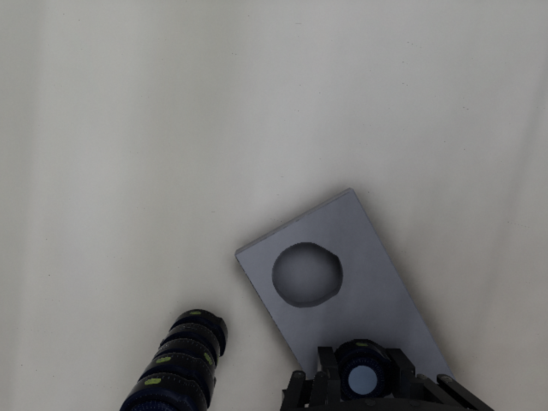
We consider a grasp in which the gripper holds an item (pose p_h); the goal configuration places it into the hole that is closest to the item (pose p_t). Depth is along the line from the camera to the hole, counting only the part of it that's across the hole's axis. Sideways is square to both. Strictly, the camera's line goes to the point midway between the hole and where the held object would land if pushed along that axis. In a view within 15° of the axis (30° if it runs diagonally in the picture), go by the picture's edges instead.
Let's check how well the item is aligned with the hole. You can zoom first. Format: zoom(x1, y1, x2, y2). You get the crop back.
zoom(290, 251, 450, 411)
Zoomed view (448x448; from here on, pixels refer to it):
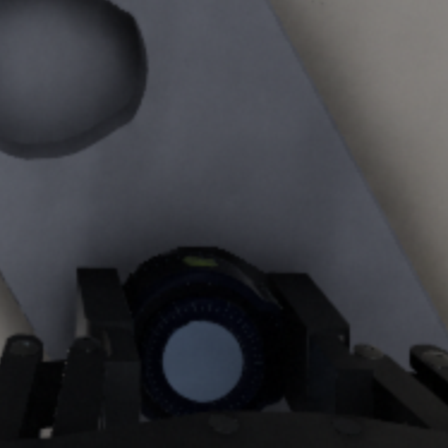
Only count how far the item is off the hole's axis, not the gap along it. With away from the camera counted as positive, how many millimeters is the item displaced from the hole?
-3.2 mm
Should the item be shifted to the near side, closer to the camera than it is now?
No
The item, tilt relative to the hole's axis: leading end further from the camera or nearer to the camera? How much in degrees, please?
Further, 7.5°
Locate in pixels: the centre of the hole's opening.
[199, 332]
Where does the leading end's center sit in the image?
[192, 329]
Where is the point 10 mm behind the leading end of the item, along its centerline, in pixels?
[205, 355]
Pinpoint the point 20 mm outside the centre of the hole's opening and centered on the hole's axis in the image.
[226, 403]
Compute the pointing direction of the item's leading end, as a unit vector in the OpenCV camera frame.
[0.02, 0.00, 1.00]
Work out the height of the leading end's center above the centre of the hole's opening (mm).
3.3 mm
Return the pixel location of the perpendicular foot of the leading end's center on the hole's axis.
[203, 343]
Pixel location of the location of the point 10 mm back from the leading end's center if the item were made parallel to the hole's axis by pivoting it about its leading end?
[205, 363]
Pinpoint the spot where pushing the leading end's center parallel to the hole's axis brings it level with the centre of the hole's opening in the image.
[188, 319]
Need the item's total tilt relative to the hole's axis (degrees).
7.9°
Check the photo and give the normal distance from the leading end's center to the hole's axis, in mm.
3.4 mm
